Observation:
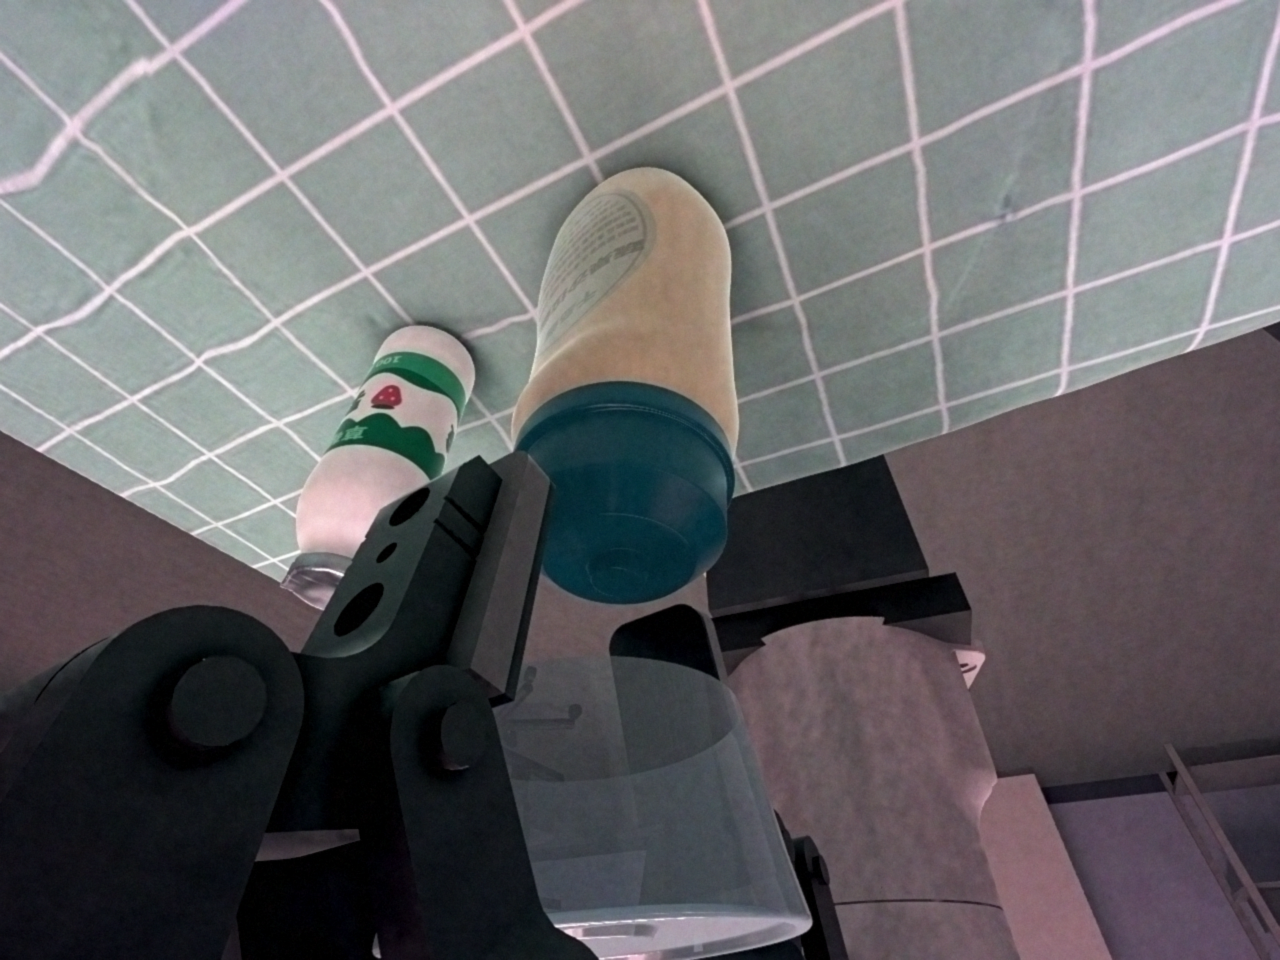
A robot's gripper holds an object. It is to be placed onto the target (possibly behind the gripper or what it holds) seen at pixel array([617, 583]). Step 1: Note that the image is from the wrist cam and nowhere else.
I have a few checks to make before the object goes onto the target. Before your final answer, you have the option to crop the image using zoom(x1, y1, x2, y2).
zoom(220, 380, 800, 960)
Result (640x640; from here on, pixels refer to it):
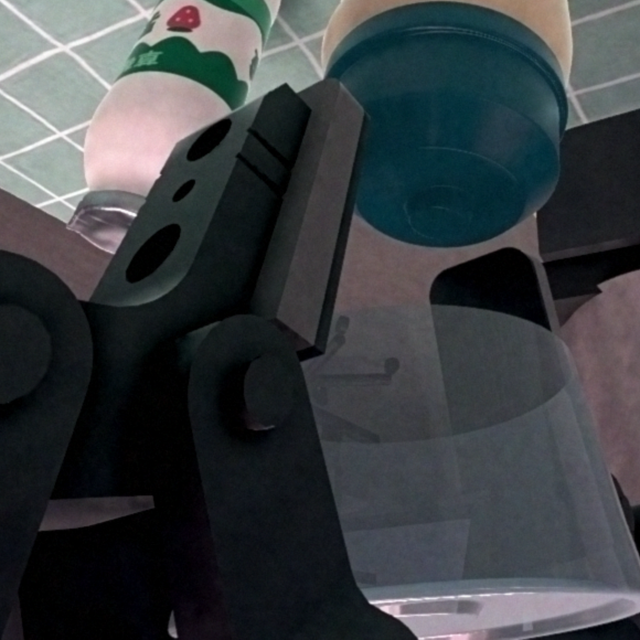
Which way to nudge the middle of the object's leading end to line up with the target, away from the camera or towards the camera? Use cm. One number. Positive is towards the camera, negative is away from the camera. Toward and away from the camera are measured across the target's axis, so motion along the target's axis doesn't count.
-0.27
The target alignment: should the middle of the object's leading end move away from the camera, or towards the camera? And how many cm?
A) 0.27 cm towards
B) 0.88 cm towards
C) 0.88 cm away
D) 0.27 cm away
D
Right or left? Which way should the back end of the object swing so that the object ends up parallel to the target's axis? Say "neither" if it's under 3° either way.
Left
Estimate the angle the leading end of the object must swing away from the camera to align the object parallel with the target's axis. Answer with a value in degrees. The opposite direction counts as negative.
-1
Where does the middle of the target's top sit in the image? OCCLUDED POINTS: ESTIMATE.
x=439, y=224
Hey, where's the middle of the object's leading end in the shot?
x=400, y=386
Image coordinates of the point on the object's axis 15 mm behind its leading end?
x=402, y=513
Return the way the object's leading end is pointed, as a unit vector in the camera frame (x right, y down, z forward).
[-0.08, -0.72, 0.69]
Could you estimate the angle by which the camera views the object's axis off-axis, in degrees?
70
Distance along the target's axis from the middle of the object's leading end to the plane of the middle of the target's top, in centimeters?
2.79 cm
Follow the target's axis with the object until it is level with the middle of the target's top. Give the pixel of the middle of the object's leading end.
x=413, y=214
